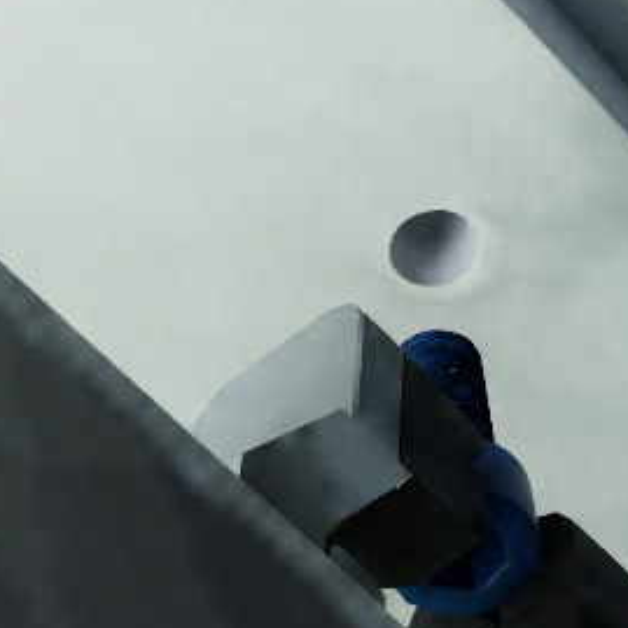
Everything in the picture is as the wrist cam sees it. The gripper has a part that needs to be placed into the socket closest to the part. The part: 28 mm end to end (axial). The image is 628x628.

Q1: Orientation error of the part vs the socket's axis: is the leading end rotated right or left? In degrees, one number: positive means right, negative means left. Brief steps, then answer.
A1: Leading end at [435, 364]
10 mm back along its center line: [444, 427]
If it were straight, that would be at [447, 435]
The difference has a component of 2.0 px left
At about 11.84 px/mm, that's 2.0 / 11.84 = 0.2 mm
Its tail end leans asin(0.2 / 10) = 1° that way, so its leading end points right
Answer: +1
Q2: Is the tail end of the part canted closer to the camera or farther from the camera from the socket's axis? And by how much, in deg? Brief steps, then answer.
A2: If it were straight, the part would be seen about 37° from end-on
It's seen about 32° from end-on
Its tail end leans 37 - 32 = 5° closer to the camera, so its leading end points farther from the camera
Answer: closer, 5°
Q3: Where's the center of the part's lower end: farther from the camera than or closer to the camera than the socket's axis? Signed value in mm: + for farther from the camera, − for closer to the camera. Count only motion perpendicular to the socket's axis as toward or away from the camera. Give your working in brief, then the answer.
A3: Leading end at [435, 364], socket at [435, 249]
Gap along the axis ≈ 30.0 mm
Pushed straight in, it lands at [405, 181]
Its miss has a component of 71.9 px closer to the camera
Scale that way ≈ 8.51 px/mm
Offset = 71.9 / 8.51 = 8.4 mm
Answer: -8.4
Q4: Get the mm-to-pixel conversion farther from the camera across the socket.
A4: 8.3
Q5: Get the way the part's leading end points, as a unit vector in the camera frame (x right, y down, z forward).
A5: [-0.08, -0.57, 0.82]
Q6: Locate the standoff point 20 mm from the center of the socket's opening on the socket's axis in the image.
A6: [456, 369]
